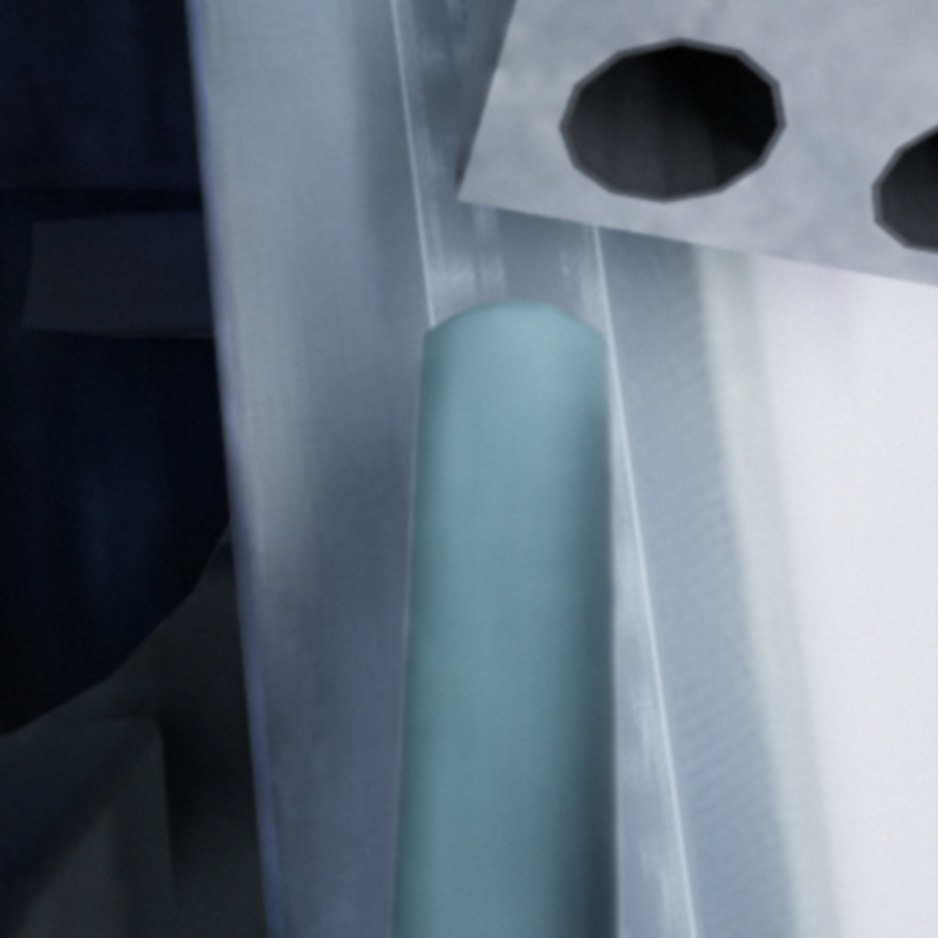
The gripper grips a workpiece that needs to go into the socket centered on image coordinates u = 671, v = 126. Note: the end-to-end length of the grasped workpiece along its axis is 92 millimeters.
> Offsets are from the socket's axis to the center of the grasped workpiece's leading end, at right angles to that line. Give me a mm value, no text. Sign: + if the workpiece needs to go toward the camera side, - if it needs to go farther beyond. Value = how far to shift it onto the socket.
7.7
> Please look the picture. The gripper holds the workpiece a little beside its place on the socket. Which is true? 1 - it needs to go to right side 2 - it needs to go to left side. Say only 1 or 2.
1
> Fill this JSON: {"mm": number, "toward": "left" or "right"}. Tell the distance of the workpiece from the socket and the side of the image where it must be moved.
{"mm": 15.2, "toward": "right"}
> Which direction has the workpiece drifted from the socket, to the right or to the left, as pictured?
It has drifted to the left.
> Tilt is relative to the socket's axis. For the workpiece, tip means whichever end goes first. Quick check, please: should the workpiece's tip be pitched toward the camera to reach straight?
No
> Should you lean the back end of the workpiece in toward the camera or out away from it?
toward
